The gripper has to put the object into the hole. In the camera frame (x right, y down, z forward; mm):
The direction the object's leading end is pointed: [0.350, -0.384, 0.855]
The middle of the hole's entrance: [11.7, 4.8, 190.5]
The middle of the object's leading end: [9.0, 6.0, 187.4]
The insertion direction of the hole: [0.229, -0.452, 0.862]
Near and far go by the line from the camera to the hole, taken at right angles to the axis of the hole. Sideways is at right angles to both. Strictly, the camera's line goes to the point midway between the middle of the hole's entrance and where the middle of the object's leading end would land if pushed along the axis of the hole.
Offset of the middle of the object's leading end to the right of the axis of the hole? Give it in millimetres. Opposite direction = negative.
-1.8

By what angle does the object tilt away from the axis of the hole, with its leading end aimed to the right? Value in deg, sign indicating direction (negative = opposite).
8

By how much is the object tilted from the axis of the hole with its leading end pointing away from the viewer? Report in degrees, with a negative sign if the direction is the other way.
1
